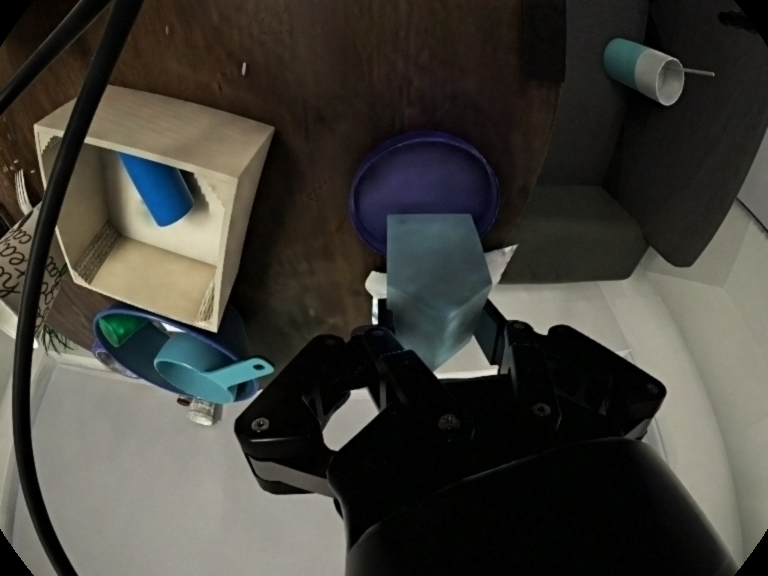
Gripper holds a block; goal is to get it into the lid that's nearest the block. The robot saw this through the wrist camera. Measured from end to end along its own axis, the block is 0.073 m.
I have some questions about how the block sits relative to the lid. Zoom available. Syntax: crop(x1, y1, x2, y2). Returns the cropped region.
crop(260, 40, 590, 370)
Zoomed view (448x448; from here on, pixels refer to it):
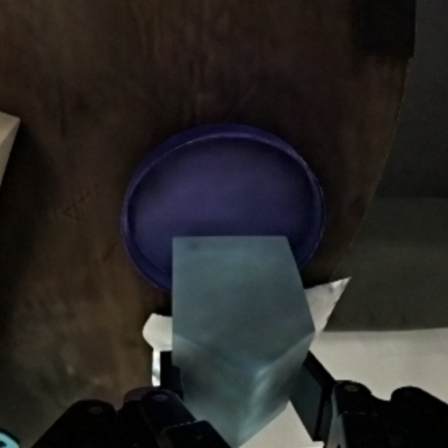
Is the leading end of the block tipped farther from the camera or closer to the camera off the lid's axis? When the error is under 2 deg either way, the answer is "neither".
neither
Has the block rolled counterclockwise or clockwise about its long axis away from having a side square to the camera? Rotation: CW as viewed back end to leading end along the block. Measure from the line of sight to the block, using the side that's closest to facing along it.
Clockwise
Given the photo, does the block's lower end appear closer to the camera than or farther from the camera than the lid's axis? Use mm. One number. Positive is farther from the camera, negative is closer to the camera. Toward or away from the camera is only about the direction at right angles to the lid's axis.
18
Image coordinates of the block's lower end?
[225, 279]
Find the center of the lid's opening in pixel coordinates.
[225, 230]
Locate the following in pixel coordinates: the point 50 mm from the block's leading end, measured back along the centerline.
[240, 367]
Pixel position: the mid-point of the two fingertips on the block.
[233, 369]
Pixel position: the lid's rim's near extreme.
[206, 139]
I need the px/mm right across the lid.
2.2
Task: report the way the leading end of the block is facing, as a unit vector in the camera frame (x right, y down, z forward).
[-0.03, -0.76, 0.65]
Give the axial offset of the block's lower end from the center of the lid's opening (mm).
13 mm
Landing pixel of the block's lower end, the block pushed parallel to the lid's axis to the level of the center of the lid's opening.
[222, 261]
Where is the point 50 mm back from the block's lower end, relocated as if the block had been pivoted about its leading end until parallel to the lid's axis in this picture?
[240, 367]
